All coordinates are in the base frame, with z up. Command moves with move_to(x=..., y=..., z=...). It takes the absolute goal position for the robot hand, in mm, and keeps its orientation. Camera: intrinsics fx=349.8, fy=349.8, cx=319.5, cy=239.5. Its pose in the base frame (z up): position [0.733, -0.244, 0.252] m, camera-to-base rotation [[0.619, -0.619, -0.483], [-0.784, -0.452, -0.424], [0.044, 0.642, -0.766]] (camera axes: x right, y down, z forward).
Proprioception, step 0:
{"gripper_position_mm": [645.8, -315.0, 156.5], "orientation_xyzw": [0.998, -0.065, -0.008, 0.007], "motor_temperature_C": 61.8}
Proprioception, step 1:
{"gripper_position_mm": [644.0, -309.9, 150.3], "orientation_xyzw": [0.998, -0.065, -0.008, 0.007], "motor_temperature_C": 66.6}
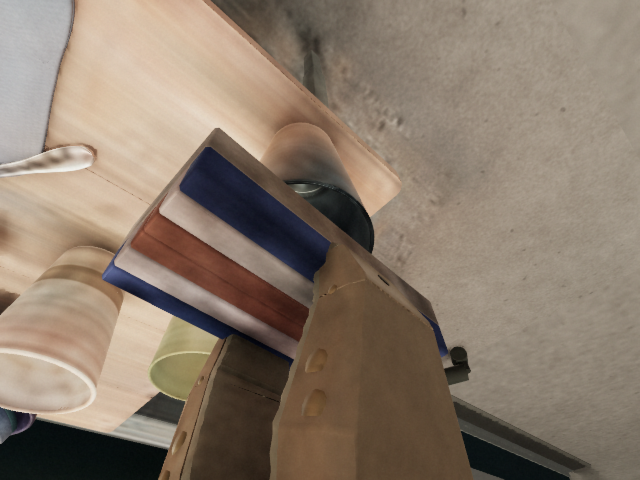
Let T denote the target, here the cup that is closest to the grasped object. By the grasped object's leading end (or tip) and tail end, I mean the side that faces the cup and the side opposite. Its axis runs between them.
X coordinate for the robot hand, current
644.0 mm

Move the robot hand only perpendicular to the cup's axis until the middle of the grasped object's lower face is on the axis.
move_to(x=640.1, y=-314.6, z=150.3)
